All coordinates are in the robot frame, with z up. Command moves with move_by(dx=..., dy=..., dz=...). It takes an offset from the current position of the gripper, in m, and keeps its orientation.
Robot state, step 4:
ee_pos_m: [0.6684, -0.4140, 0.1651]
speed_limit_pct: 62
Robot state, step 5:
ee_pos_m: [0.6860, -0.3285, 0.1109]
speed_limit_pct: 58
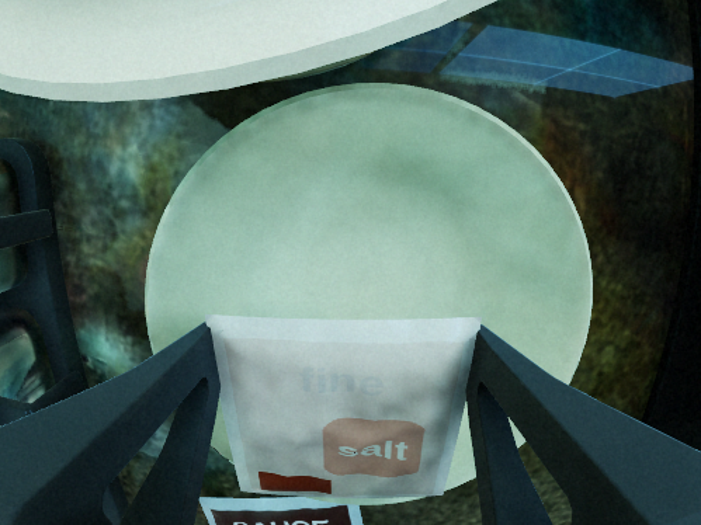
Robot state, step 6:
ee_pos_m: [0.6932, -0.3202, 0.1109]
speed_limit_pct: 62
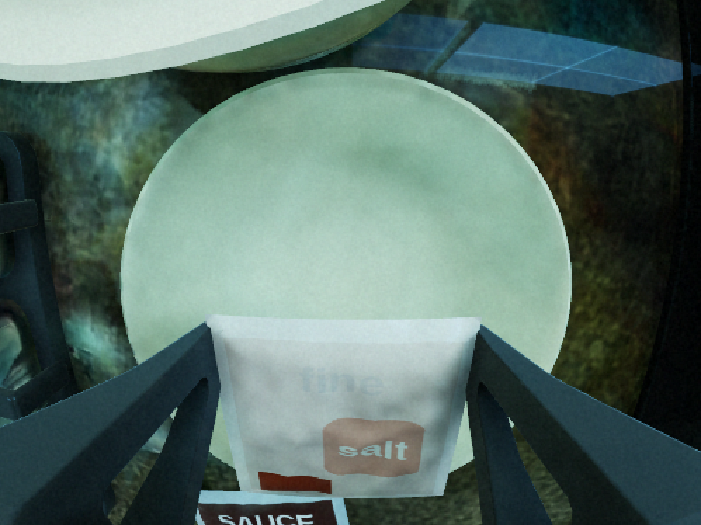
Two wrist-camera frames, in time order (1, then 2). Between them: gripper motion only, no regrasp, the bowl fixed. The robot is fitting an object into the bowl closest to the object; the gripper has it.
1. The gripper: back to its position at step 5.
move_by(dx=-0.0072, dy=-0.0083, dz=0.0000)
